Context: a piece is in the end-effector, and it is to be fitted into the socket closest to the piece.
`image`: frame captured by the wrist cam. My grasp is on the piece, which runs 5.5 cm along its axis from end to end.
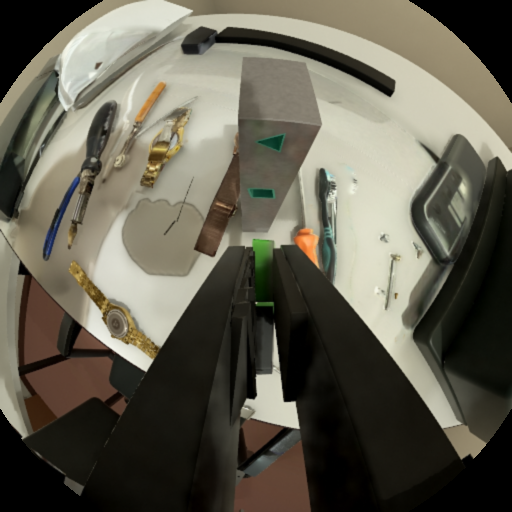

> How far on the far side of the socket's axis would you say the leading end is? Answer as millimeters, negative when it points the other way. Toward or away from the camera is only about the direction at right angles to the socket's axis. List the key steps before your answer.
Leading end at (264, 240), socket at (262, 193)
Gap along the axis ≈ 24.2 mm
Pushed straight in, it lands at (264, 187)
Its miss has a component of 6.0 px toward the camera
Scale that way ≈ 0.87 px/mm
Offset = 6.0 / 0.87 = 6.9 mm
So: -6.9

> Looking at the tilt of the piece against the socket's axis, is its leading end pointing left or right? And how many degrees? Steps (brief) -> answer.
Leading end at (264, 240)
50 mm back along its center line: (263, 362)
If it were straight, that would be at (264, 357)
The difference has a component of 0.7 px left
At about 2.42 px/mm, that's 0.7 / 2.42 = 0.3 mm
Its back end leans asin(0.3 / 50) = 0° that way
So: 0°

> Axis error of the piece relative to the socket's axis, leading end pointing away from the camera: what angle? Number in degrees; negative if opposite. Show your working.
If it were straight, the piece would be seen about 80° from end-on
It's seen about 73° from end-on
Its back end leans 80 - 73 = 7° toward the camera, so its leading end points away from the camera
So: 7

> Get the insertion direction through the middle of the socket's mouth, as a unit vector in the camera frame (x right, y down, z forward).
[0.00, -0.99, 0.10]

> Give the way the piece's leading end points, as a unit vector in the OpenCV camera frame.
[0.01, -0.98, 0.22]

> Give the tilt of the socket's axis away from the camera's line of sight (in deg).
67°
